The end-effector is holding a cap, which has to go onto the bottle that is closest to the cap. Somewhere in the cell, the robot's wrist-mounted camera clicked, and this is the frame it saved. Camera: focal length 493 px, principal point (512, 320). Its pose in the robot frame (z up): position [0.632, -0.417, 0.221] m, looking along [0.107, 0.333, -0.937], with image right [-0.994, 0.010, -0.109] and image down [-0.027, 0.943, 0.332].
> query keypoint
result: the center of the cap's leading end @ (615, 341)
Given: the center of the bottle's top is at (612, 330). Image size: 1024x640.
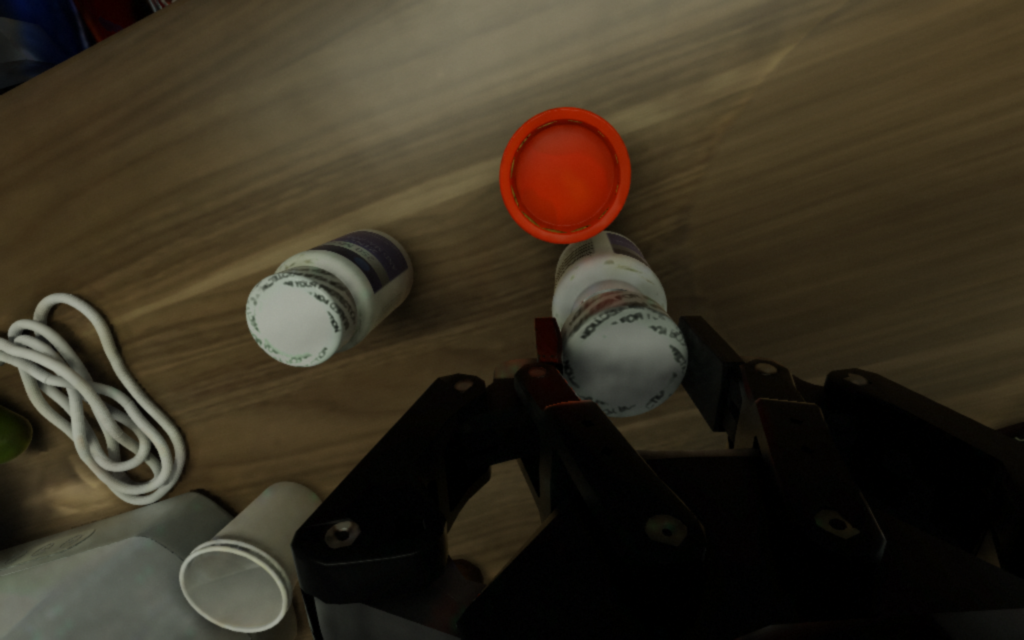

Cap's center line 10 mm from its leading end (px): (621, 355)
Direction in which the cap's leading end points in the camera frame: [0.00, -0.41, 0.91]
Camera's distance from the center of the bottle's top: 18.3 cm
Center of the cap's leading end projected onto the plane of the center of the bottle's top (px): (612, 329)
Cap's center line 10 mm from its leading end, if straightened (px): (618, 353)

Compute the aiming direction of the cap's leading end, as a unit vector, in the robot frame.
[0.10, -0.08, -0.99]

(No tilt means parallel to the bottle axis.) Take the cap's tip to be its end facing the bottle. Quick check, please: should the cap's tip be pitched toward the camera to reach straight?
No

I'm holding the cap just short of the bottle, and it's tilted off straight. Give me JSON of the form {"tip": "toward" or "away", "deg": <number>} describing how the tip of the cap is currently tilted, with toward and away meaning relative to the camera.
{"tip": "toward", "deg": 6}

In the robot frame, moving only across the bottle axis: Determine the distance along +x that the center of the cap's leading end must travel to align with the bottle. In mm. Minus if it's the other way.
-0.2

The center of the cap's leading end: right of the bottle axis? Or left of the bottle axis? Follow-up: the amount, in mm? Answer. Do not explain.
0.1 mm left

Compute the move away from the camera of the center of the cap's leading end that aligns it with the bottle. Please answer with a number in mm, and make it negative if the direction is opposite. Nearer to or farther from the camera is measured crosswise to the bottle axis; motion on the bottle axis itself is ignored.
0.3

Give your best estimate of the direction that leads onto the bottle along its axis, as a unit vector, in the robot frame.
[0.00, 0.00, -1.00]

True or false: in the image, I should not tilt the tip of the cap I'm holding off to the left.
True

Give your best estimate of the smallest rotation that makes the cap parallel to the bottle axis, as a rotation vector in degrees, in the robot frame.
[5, 6, 0]
